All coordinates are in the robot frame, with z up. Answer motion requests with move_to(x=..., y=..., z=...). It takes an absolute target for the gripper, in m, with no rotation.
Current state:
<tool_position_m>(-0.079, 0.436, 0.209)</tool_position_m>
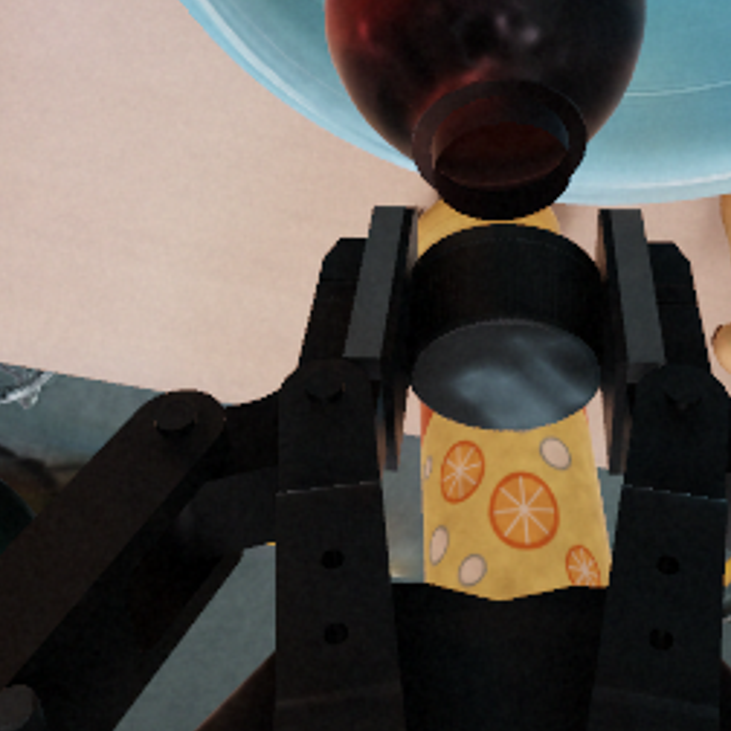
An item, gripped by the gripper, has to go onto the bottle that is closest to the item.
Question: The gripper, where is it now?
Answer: (-0.079, 0.436, 0.209)
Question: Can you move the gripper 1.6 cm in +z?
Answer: move_to(x=-0.079, y=0.436, z=0.225)
